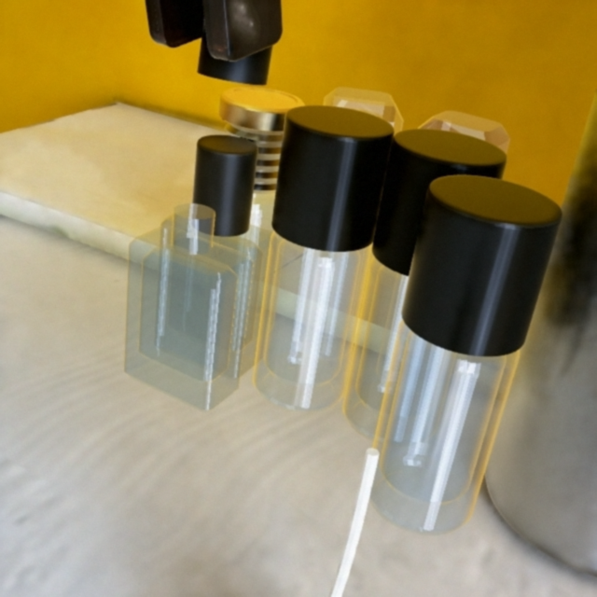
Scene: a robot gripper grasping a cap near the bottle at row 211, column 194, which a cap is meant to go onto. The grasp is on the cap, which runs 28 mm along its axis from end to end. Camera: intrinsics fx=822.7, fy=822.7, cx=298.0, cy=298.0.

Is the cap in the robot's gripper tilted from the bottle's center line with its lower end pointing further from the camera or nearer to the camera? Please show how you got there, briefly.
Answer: Lower end at [232, 78]
10 mm back along its center line: [237, 40]
If it were straight, that would be at [235, 40]
The difference has a component of 1.0 px further from the camera
At about 0.73 px/mm, that's 1.0 / 0.73 = 1.4 mm
Its top leans asin(1.4 / 10) = 8° that way, so its lower end points nearer to the camera
So: nearer

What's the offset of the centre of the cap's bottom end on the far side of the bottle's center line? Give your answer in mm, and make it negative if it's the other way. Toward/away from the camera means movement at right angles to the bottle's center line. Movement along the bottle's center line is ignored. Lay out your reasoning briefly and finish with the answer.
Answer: Lower end at [232, 78], bottle at [194, 211]
Gap along the axis ≈ 41.6 mm
Pushed straight on, it lands at [219, 218]
Its miss has a component of 4.8 px nearer to the camera
Scale that way ≈ 1.29 px/mm
Offset = 4.8 / 1.29 = 3.7 mm
So: -3.7

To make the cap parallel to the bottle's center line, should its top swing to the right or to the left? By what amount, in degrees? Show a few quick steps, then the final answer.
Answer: Lower end at [232, 78]
10 mm back along its center line: [237, 40]
If it were straight, that would be at [235, 40]
The difference has a component of 2.1 px to the right
At about 3.74 px/mm, that's 2.1 / 3.74 = 0.6 mm
Its top leans asin(0.6 / 10) = 3° that way, so its lower end points to the left
So: 3 degrees left
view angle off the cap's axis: 85 degrees
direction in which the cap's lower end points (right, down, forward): [-0.18, 0.93, 0.33]
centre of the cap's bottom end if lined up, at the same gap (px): [205, 71]
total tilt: 8 degrees
